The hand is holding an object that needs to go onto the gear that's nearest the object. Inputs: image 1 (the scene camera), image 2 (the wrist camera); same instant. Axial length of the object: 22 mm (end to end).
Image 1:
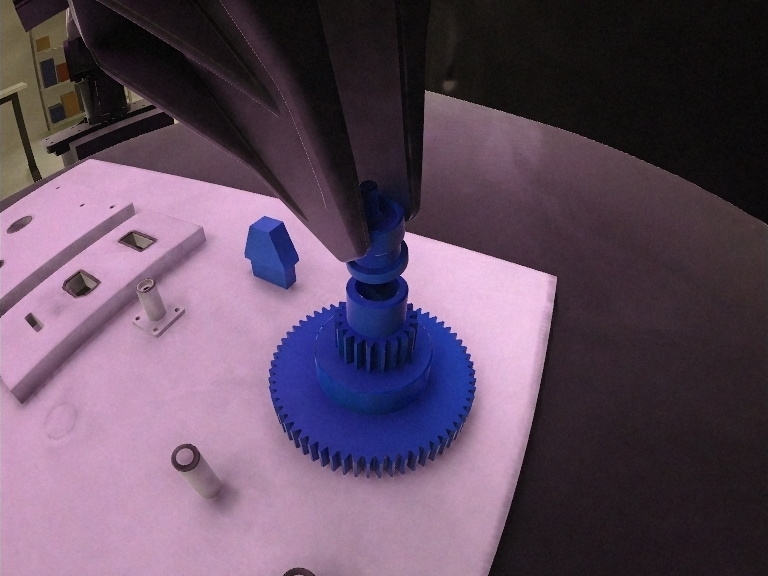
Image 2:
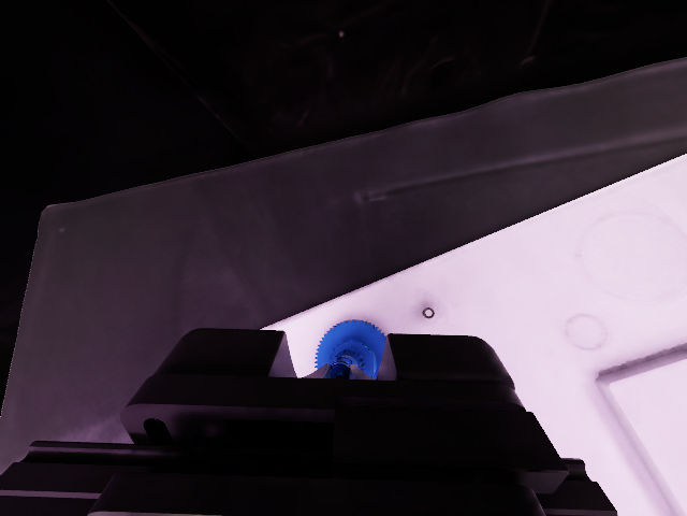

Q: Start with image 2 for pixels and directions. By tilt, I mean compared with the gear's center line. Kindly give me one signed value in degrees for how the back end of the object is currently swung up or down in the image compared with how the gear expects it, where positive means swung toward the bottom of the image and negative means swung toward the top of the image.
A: -4°
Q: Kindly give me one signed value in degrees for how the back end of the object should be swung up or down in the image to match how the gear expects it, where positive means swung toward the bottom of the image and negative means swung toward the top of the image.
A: +4°
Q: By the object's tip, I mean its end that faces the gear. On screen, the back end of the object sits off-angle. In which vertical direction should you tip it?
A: Down
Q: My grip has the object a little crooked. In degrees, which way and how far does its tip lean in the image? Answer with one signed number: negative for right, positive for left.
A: 13°
